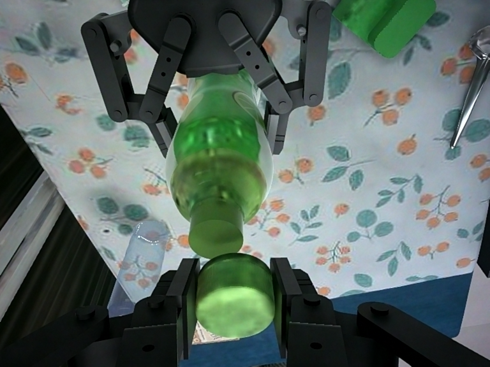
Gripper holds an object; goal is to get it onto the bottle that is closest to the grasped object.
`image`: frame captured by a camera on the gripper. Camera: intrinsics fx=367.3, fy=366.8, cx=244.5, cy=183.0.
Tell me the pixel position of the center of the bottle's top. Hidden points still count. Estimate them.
(215, 240)
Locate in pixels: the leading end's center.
(235, 280)
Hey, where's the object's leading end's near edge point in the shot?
(236, 252)
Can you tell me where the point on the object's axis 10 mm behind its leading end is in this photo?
(235, 299)
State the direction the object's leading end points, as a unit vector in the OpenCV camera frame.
[-0.02, -0.52, 0.85]
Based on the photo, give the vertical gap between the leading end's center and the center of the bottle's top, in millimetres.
22.8 mm
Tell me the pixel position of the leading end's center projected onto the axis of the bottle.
(213, 280)
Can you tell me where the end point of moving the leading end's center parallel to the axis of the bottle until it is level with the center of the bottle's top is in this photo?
(235, 240)
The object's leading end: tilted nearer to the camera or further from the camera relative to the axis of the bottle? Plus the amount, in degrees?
further, 4 degrees
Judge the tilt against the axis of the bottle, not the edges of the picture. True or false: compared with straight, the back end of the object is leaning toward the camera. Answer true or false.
true
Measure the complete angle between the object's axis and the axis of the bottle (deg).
4 degrees
